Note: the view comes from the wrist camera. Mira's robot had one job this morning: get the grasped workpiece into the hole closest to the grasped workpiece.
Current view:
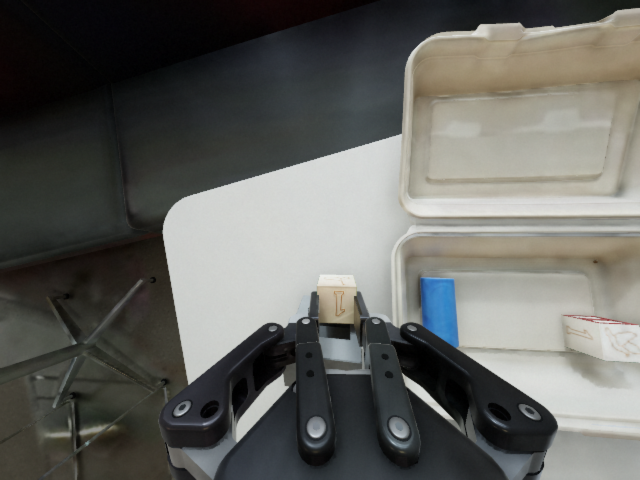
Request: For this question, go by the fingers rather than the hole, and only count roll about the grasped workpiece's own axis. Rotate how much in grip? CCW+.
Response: +3°

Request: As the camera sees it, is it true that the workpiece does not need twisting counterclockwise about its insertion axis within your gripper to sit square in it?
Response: No

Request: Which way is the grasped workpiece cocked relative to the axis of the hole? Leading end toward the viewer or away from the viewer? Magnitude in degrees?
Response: Toward, 13°

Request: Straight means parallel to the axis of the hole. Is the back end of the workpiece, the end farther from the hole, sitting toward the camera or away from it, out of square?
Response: Away from it

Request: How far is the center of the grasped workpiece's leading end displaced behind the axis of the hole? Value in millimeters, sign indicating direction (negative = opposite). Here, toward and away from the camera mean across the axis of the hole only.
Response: +4.5

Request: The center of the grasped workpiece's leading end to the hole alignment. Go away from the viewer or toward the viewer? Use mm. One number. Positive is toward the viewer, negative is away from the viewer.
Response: +4.5

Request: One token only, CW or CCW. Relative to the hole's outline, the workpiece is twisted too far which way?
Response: CCW

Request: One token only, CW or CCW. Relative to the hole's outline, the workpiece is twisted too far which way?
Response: CCW

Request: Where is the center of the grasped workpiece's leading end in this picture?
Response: (336, 314)

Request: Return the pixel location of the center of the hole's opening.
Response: (331, 323)

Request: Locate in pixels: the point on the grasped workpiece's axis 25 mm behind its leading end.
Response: (336, 285)

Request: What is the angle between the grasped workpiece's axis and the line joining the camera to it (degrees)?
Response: 63°

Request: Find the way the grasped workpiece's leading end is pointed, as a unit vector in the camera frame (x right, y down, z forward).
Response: [0.01, 0.99, 0.11]

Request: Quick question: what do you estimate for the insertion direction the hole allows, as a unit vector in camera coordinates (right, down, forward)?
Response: [0.03, 0.94, 0.34]

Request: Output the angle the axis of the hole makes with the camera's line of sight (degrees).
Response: 48°

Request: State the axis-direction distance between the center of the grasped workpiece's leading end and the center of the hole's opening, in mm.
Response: 5.3 mm

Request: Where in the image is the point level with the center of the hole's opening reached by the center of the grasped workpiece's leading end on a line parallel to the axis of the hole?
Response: (336, 319)

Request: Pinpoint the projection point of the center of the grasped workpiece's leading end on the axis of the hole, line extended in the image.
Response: (331, 318)
